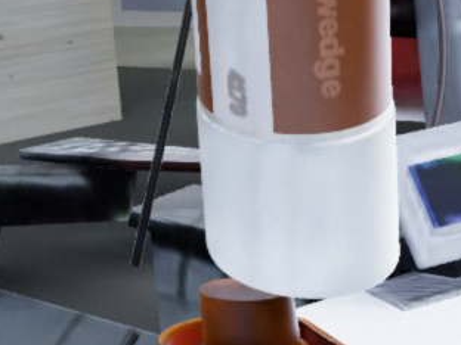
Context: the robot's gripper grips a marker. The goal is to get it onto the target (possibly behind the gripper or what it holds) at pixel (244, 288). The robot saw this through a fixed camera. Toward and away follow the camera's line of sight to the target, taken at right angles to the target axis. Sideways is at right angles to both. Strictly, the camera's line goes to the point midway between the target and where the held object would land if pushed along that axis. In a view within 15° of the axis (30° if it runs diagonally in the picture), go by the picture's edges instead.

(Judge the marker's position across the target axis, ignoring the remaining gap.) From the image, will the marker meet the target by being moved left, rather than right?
Yes

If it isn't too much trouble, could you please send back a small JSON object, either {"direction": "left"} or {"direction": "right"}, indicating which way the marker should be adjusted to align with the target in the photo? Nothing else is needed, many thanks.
{"direction": "left"}

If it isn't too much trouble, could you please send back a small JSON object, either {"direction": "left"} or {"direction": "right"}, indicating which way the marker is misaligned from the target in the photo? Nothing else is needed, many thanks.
{"direction": "right"}

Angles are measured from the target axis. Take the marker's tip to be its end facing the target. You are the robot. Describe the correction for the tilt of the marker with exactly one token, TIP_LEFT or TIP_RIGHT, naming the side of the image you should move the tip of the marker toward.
TIP_RIGHT

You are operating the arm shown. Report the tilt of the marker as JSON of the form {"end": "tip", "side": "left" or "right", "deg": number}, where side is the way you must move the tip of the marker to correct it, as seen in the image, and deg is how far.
{"end": "tip", "side": "right", "deg": 2.9}

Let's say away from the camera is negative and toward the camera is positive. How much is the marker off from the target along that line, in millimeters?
+4.0 mm

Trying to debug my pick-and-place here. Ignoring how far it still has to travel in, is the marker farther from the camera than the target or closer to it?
Closer

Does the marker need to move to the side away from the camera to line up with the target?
Yes

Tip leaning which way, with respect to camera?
Away from the camera.

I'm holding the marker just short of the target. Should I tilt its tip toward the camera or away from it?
Toward the camera.

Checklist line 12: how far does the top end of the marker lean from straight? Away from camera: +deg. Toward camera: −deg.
-19.1°
